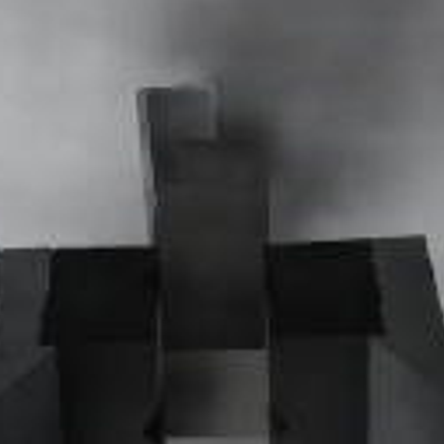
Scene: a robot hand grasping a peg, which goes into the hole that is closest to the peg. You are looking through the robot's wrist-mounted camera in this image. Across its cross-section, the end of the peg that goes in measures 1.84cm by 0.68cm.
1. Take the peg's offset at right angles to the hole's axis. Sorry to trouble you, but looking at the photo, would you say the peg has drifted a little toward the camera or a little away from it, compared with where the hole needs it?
away
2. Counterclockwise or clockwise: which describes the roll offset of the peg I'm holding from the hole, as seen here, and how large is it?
Clockwise, 2°.
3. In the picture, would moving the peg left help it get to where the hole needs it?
Yes
